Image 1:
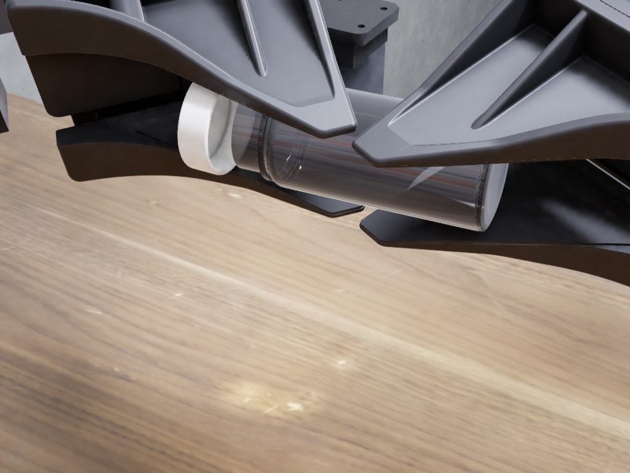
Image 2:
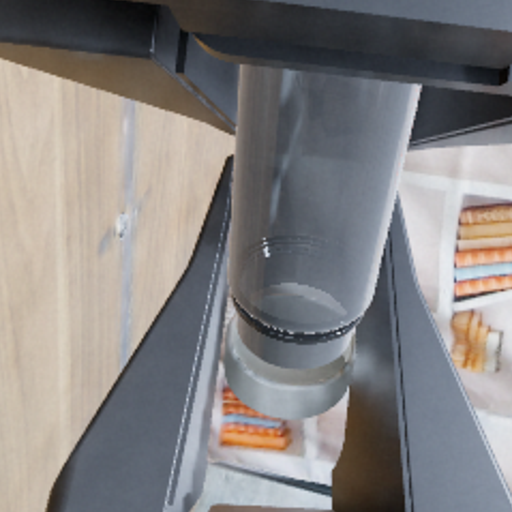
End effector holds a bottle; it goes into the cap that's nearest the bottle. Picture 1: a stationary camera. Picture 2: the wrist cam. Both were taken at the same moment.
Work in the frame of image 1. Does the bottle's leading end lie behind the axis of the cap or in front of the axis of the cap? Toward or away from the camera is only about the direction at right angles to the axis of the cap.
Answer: Behind
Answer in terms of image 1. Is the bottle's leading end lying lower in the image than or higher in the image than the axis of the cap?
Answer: Higher
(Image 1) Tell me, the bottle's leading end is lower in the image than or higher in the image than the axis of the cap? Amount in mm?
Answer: 1.5 mm higher
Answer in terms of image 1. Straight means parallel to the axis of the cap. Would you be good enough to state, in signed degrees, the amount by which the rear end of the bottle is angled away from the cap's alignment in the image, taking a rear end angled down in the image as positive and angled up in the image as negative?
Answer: -2°
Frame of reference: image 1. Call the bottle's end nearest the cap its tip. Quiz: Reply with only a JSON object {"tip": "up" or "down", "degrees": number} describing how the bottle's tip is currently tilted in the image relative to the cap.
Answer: {"tip": "down", "degrees": 2}
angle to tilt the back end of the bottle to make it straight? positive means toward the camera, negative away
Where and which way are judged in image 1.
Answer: +2°
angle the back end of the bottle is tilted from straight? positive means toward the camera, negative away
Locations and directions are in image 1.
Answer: -2°
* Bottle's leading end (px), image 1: [250, 124]
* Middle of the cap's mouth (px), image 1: [232, 124]
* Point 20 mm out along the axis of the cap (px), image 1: [284, 137]
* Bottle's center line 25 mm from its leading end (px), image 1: [319, 139]
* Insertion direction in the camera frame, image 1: [-0.90, -0.26, 0.34]
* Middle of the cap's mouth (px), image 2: [292, 335]
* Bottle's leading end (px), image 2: [294, 322]
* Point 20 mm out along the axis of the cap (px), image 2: [300, 274]
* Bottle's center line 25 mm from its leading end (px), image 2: [305, 244]
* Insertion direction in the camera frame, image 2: [-0.12, 0.90, 0.41]
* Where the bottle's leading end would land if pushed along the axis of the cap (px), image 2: [292, 340]
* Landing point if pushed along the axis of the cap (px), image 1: [234, 120]
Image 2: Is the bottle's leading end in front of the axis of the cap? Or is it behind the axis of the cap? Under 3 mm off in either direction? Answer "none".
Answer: none
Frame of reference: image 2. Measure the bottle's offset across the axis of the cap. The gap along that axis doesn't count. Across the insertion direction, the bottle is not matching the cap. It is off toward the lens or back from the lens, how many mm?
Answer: Toward the lens, 1.9 mm.
